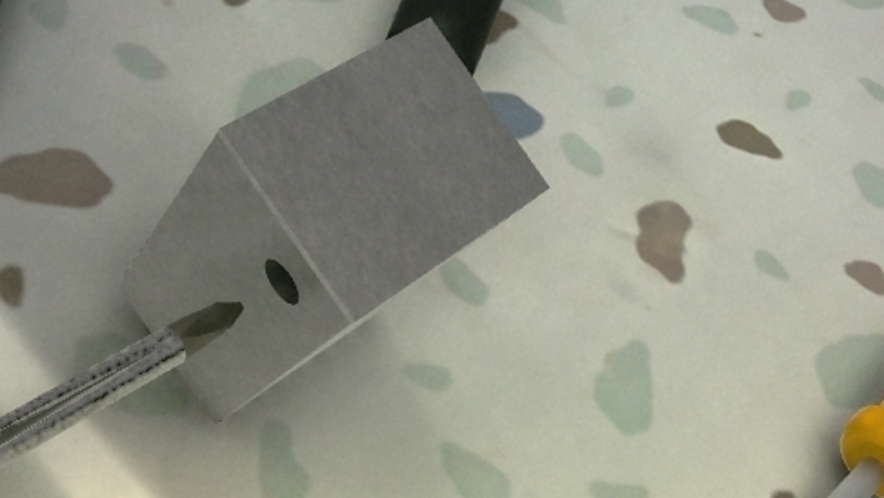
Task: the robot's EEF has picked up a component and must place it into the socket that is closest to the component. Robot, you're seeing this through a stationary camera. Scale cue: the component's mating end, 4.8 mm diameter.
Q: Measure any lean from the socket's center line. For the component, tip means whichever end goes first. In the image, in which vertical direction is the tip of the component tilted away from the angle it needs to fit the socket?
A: Down
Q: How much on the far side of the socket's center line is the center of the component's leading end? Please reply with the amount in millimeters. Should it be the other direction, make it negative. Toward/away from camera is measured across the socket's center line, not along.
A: 7.0
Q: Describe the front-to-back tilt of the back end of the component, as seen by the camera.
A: Leaning toward the camera
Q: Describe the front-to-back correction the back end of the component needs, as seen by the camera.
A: Leaning away from the camera
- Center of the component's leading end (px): (241, 306)
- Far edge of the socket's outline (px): (272, 287)
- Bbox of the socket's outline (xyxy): [264, 258, 299, 305]
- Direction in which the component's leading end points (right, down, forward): [0.62, -0.39, 0.68]
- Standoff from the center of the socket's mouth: 3.3 mm
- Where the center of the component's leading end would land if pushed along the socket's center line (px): (262, 292)
